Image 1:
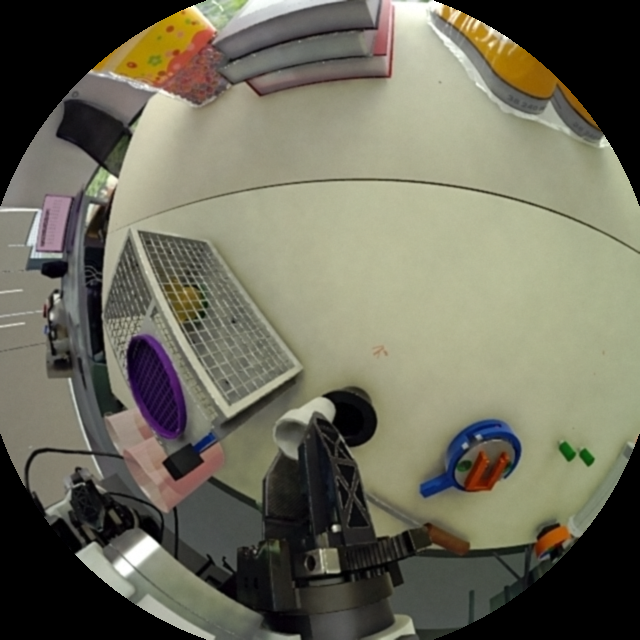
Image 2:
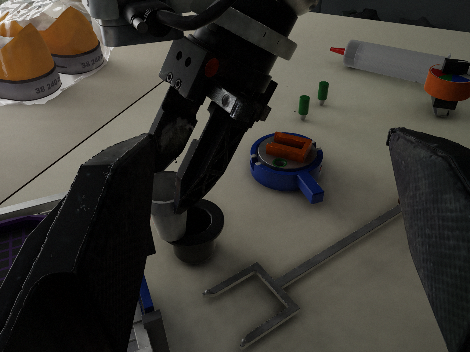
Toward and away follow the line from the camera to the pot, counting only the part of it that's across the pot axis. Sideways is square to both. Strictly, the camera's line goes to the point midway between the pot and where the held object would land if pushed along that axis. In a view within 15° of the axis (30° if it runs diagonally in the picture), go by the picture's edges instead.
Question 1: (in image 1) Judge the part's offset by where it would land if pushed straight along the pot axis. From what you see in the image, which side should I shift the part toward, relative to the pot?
The right
